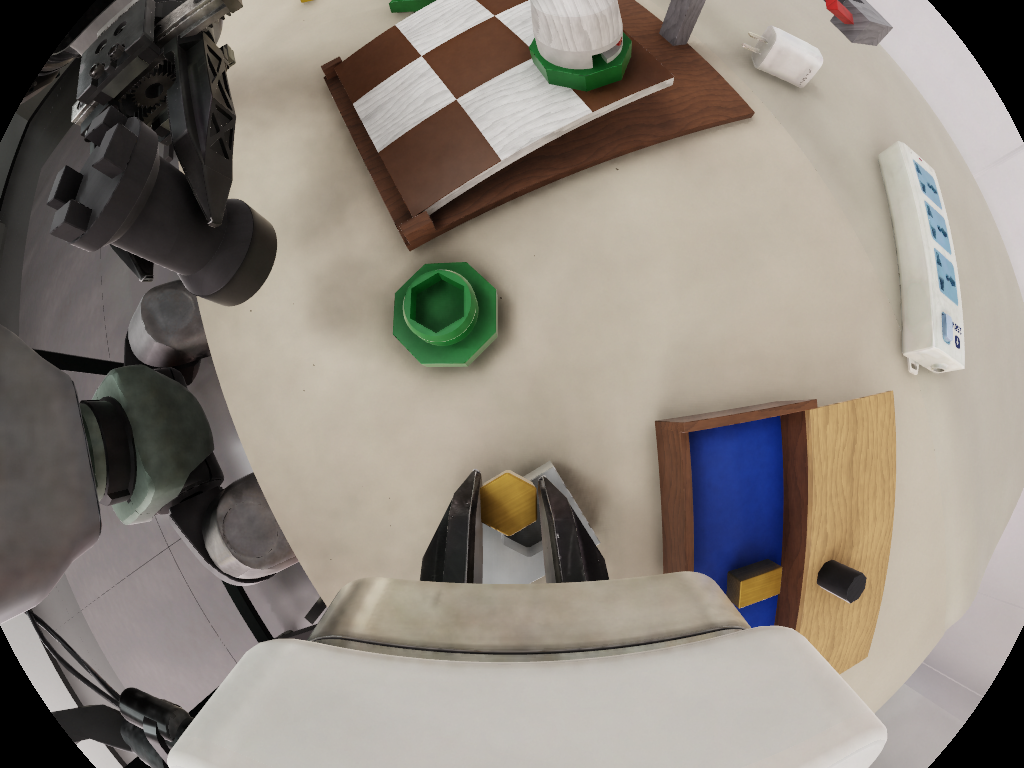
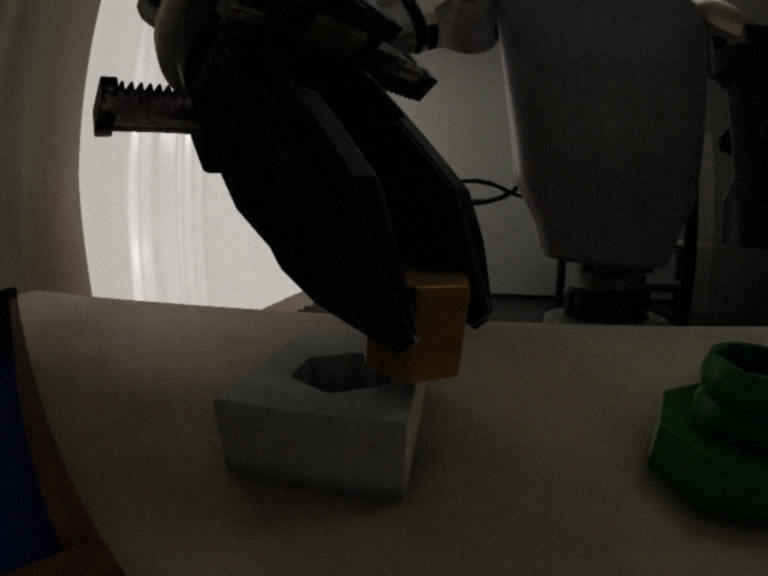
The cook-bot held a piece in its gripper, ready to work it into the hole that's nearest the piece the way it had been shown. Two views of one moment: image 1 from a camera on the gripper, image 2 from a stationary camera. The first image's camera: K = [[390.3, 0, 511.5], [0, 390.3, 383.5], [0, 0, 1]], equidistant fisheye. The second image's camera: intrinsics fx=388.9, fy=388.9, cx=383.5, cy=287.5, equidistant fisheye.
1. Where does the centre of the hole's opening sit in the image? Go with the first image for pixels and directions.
[528, 528]
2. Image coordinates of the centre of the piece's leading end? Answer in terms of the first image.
[508, 497]
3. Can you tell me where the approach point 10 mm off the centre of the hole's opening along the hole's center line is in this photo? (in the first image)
[529, 536]
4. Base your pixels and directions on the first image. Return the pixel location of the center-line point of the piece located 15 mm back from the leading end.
[508, 503]
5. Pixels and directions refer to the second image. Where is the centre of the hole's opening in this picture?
[344, 370]
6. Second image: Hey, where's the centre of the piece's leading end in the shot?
[413, 361]
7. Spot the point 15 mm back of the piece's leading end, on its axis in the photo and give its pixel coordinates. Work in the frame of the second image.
[419, 297]
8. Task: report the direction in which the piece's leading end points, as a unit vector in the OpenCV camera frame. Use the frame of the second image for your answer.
[-0.06, 0.97, 0.25]
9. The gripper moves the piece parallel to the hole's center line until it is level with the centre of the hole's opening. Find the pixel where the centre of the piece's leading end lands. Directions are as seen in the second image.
[413, 375]
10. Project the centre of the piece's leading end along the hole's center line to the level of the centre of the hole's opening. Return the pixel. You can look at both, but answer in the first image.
[508, 496]
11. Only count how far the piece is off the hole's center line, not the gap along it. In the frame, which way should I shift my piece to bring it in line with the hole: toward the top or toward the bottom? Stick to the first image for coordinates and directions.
bottom
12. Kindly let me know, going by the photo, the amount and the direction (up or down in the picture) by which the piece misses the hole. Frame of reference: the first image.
Up, 14.0 mm
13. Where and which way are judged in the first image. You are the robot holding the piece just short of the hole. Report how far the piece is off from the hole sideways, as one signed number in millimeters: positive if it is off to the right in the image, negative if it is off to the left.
-8.1 mm
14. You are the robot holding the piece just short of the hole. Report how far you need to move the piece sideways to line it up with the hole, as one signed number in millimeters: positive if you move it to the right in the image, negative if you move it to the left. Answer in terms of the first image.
+8.1 mm
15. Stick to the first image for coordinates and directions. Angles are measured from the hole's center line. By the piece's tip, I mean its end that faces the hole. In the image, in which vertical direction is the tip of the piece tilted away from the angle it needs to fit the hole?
Down
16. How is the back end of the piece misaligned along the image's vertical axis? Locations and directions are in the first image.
Tilted up
